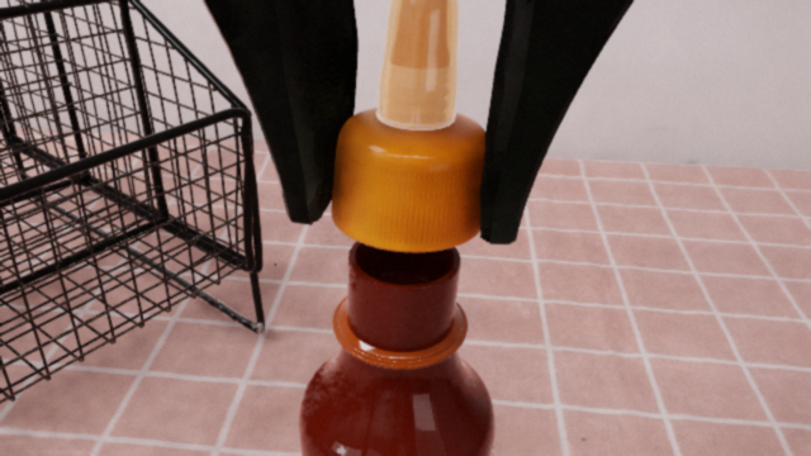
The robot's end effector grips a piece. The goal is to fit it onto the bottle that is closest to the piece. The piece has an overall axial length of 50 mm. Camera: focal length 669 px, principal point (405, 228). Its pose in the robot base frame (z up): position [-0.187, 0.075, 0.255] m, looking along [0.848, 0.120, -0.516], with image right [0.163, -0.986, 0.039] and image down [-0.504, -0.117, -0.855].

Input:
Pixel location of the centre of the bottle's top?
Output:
(404, 255)

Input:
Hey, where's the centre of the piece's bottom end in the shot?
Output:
(407, 216)

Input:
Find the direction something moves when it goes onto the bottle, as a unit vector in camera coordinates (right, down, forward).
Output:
[-0.04, 0.86, 0.52]

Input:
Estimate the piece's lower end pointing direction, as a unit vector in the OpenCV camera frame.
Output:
[-0.05, 0.89, 0.46]

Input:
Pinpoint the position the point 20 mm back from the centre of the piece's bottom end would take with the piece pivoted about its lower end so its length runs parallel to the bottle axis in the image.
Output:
(412, 128)

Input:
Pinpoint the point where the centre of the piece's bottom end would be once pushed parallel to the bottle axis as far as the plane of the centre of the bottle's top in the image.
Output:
(405, 255)

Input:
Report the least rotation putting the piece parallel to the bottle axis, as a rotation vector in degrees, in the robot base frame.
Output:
[0, -4, 0]

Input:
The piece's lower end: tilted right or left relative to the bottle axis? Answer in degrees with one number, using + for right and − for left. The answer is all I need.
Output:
-1

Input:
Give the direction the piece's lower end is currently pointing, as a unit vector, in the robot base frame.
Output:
[-0.06, 0.00, -1.00]

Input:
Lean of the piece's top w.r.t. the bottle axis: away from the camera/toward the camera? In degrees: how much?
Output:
away, 4°

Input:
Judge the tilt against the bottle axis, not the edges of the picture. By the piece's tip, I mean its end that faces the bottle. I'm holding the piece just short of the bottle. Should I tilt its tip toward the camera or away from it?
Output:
Away from the camera.

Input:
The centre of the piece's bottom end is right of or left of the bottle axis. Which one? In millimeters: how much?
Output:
right, 0.3 mm

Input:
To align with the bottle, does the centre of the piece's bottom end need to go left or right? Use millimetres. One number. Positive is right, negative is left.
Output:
-0.3

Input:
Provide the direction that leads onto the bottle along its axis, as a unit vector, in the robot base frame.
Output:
[0.00, 0.00, -1.00]
